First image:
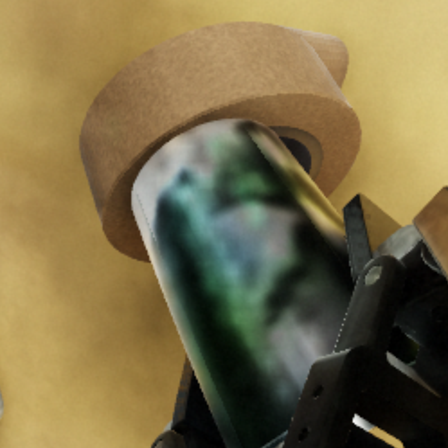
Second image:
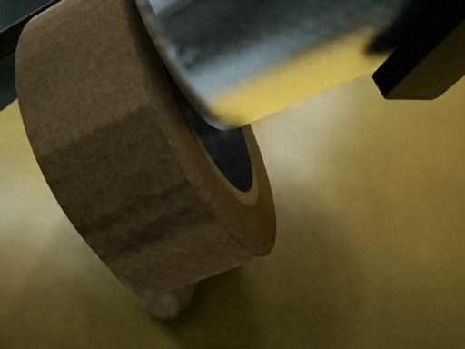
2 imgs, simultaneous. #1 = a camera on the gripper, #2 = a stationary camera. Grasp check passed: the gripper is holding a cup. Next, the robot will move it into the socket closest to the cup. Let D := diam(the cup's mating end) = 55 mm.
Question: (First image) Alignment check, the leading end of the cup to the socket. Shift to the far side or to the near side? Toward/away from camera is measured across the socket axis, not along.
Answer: far side
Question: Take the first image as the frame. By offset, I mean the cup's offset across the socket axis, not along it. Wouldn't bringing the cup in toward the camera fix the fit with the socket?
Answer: No
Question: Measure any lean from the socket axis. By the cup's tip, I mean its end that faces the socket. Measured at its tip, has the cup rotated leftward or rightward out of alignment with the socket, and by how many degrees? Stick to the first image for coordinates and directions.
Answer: Leftward, 4°
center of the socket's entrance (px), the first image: (238, 190)
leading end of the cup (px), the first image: (203, 170)
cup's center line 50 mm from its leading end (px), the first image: (275, 300)
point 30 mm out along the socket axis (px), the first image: (271, 261)
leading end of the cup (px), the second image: (177, 53)
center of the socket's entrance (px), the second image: (213, 109)
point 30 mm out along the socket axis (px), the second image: (300, 68)
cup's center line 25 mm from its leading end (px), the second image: (257, 8)
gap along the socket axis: 2 mm
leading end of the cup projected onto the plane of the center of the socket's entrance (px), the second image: (172, 56)
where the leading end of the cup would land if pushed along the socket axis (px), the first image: (201, 165)
